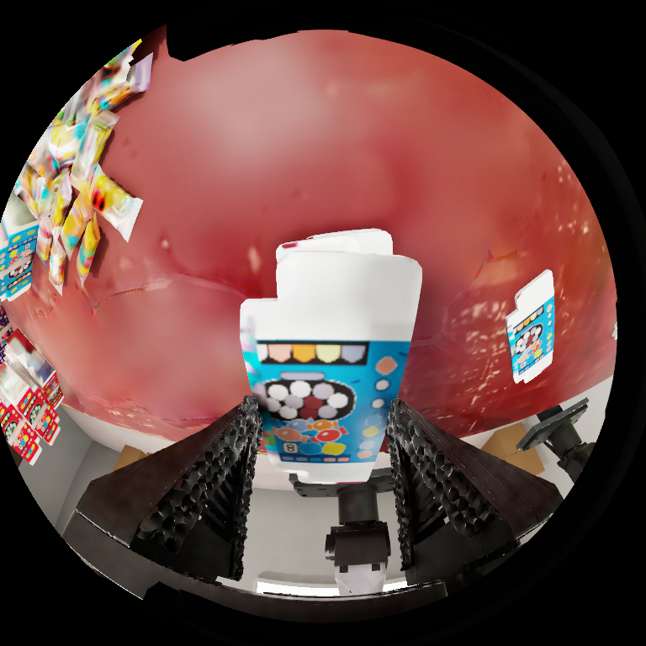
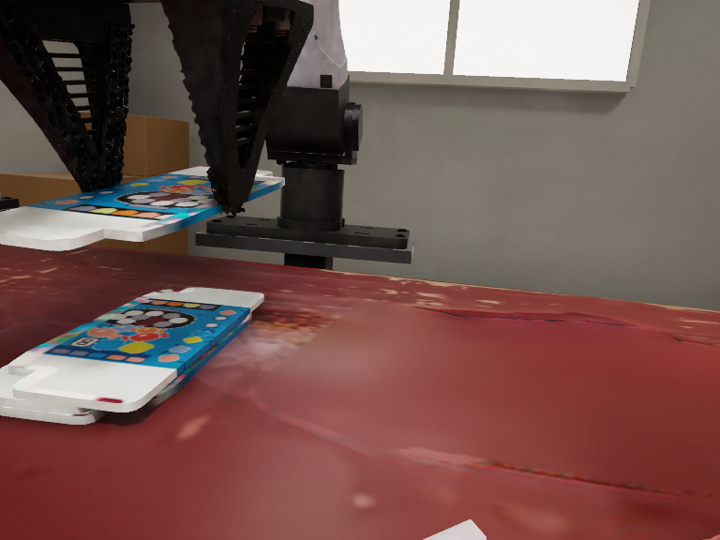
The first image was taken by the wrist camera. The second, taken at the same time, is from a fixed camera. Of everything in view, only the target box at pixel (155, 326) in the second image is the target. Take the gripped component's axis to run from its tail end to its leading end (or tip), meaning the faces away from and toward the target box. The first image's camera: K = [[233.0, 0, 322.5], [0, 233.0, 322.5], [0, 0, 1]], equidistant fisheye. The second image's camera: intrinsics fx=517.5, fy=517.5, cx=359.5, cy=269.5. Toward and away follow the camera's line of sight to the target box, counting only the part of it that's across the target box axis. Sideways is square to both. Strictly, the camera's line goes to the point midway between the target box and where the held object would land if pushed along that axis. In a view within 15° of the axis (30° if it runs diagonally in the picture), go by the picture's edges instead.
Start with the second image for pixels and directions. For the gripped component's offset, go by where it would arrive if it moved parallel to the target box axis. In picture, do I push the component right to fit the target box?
No
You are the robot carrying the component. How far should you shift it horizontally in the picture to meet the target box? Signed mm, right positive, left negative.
-6.7 mm
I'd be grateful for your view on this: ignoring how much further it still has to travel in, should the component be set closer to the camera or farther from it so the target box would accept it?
farther
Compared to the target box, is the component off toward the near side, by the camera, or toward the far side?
Toward the near side, 11.8 mm.
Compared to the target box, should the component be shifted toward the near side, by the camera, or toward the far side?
Toward the far side, 11.8 mm.
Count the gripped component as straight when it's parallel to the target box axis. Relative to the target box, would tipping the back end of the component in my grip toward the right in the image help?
Yes
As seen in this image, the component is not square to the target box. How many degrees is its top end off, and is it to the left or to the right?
4 degrees, to the left
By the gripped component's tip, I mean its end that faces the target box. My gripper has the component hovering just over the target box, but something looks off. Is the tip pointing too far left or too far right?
Too far right.
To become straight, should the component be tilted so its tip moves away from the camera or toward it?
It should be tilted so its tip moves toward the camera.
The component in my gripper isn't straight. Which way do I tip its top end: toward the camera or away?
Away from the camera.
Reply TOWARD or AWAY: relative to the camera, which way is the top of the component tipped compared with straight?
TOWARD
